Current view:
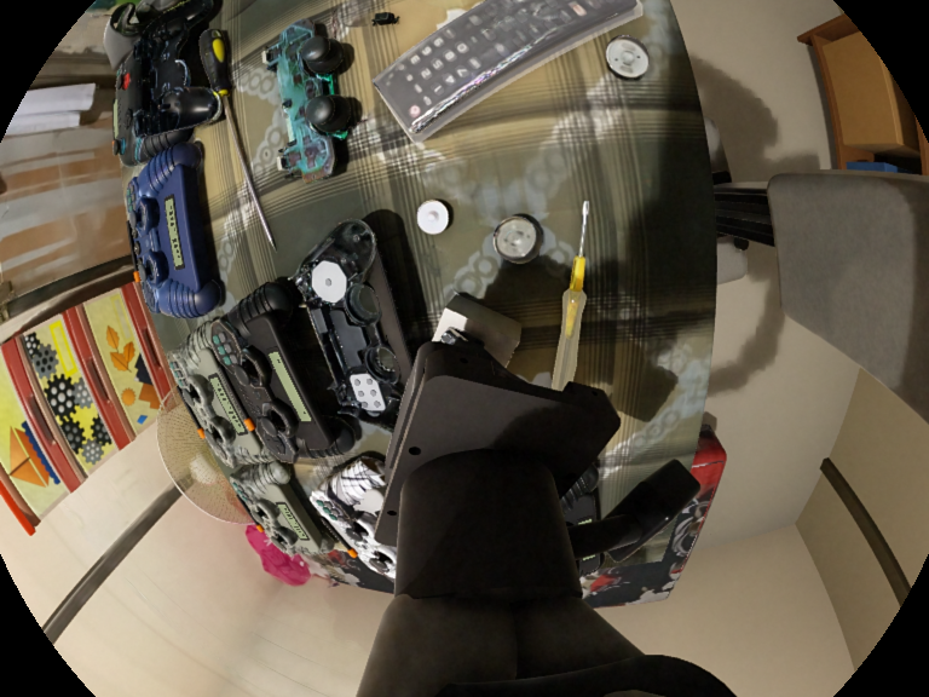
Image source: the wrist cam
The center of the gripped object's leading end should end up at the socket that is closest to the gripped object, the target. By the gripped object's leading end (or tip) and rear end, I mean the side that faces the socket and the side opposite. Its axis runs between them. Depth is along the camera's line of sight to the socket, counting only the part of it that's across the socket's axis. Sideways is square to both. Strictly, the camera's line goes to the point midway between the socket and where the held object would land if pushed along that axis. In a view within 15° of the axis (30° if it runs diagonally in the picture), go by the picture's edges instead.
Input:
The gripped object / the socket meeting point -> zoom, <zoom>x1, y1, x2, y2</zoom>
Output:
<zoom>410, 270, 540, 400</zoom>
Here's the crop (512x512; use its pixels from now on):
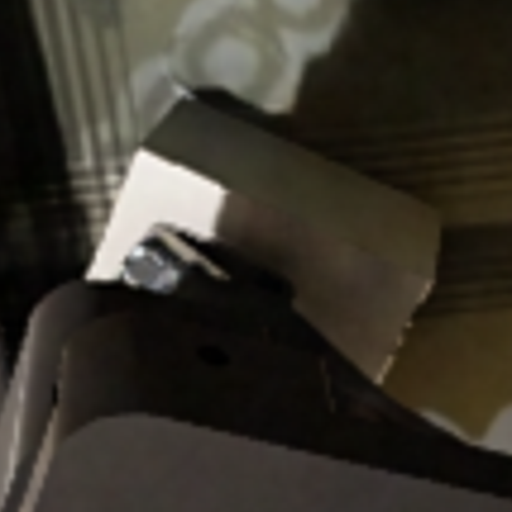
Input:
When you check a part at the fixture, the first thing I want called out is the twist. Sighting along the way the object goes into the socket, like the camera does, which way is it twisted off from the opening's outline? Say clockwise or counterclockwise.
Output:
clockwise
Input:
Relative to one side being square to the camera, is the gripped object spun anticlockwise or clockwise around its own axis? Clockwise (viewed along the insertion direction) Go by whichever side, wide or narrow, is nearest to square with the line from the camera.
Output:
clockwise
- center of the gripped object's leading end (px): (184, 282)
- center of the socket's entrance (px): (207, 290)
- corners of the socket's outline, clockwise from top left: (158, 220), (293, 280), (255, 359), (125, 300)
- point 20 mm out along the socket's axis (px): (179, 346)
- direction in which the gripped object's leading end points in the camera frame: [0.20, -0.40, 0.89]
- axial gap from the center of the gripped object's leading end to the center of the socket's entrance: 0.4 mm
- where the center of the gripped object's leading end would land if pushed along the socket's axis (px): (185, 282)
